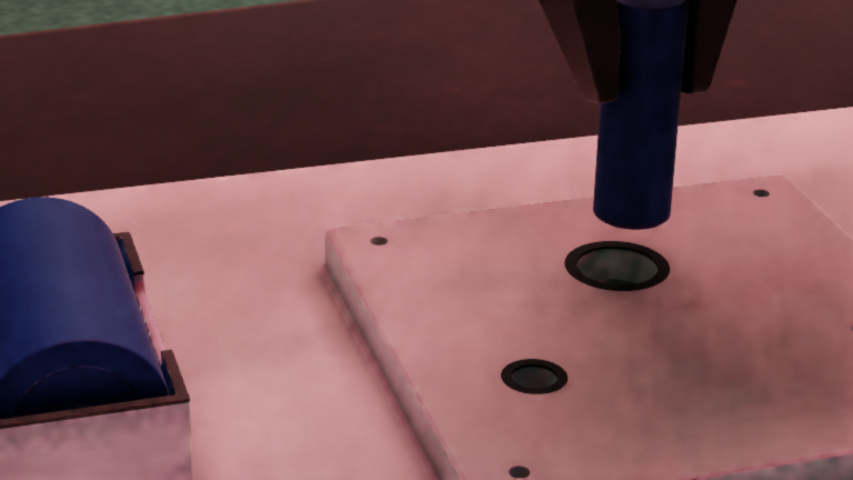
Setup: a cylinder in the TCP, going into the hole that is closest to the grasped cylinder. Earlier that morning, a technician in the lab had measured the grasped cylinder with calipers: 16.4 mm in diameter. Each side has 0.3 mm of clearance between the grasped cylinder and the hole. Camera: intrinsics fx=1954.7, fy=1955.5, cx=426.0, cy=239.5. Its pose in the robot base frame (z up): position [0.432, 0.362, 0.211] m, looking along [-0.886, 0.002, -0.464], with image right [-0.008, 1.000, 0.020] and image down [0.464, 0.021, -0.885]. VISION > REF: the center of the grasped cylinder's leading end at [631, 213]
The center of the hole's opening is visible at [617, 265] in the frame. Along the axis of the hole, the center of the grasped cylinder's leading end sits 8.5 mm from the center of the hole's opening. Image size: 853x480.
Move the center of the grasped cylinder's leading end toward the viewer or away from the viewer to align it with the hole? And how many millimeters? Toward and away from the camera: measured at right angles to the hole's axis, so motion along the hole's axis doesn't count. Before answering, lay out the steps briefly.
Bottom at [631, 213], hole at [617, 265]
Gap along the axis ≈ 8.5 mm
Pushed straight in, it lands at [628, 248]
Its miss has a component of 17.6 px away from the viewer
Scale that way ≈ 2.2 px/mm
Offset = 17.6 / 2.2 = 8.0 mm
Answer: 8.0 mm toward
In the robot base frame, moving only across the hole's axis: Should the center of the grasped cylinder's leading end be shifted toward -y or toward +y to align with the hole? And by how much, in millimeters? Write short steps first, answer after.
Move to the right ≈ -2.2 mm, along [0.12, 0.99, 0.00]
Move away from the viewer ≈ -8.0 mm, along [-0.99, 0.12, 0.00]
y: -2.2 × 0.99 + -8.0 × 0.12 = -3.1 mm
Answer: 3.1 mm -y
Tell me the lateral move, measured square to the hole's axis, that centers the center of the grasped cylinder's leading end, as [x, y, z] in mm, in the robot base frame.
[7.7, -3.1, 0.0]
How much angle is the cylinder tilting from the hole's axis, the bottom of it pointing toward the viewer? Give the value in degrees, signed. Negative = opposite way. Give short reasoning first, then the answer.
Bottom at [631, 213]
30 mm back along its center line: [641, 82]
If it were straight, that would be at [641, 83]
The difference has a component of 0.7 px away from the viewer
At about 1.89 px/mm, that's 0.7 / 1.89 = 0.4 mm
Its upper end leans asin(0.4 / 30) = 1° that way, so its bottom points toward the viewer
Answer: 1
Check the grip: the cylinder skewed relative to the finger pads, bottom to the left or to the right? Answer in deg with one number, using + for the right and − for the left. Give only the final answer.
0
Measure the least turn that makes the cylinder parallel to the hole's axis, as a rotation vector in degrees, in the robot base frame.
[0, 1, 0]
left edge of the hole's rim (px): [576, 262]
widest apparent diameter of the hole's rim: 81 px
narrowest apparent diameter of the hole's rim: 38 px
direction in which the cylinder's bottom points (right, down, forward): [-0.02, 0.89, 0.45]
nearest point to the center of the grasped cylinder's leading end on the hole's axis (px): [619, 229]
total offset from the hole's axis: 8.3 mm
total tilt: 1°
